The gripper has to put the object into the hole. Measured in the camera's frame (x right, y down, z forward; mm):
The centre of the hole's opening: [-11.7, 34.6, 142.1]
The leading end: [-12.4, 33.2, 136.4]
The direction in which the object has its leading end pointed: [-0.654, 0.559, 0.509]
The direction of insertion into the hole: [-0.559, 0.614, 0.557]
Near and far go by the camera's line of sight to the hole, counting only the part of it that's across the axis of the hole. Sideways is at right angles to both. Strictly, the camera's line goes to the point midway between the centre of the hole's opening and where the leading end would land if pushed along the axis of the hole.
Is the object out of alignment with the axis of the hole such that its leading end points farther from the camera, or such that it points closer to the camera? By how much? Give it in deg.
closer, 4°
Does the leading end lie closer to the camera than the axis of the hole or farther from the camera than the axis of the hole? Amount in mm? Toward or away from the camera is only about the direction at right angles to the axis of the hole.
closer, 4.5 mm
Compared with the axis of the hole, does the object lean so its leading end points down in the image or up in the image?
up
